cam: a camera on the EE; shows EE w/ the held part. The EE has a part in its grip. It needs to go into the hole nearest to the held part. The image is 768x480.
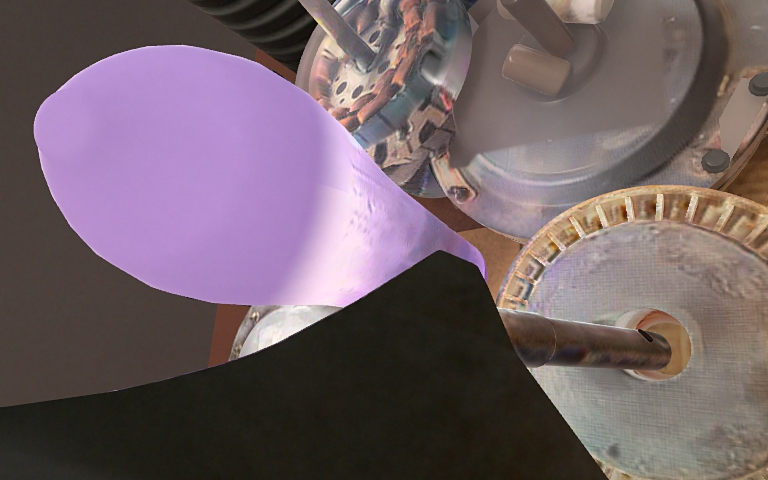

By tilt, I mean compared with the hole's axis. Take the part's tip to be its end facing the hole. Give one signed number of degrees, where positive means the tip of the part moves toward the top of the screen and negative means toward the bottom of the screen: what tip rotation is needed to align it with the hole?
2

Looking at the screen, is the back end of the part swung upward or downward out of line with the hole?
upward

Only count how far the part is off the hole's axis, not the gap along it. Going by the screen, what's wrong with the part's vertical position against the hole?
It's low

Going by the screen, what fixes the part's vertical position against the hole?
Bring it higher

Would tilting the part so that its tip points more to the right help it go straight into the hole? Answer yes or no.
no

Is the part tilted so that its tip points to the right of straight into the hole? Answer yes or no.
yes

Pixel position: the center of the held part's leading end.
(651, 350)

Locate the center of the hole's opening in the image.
(648, 344)

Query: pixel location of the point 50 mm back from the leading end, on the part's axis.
(571, 343)

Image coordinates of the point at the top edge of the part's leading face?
(649, 331)

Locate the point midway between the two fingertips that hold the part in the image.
(408, 273)

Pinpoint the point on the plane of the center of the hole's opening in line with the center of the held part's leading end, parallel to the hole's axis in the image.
(653, 351)
